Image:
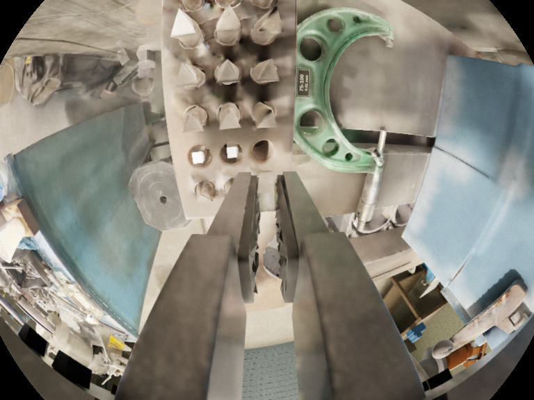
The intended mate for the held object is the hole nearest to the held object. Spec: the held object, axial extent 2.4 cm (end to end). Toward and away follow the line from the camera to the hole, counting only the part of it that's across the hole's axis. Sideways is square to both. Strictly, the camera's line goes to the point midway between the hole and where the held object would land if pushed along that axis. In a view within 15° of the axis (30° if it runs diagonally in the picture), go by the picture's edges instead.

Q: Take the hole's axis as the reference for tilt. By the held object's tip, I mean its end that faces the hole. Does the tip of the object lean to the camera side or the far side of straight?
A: It leans to the far side, by 11.2°.
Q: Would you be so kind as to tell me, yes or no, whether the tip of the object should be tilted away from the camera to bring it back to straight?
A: No
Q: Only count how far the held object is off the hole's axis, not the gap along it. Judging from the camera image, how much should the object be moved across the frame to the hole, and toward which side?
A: 4.0 mm toward the right
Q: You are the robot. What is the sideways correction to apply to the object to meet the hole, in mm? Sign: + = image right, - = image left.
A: +4.0 mm
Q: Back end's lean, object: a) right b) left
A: b
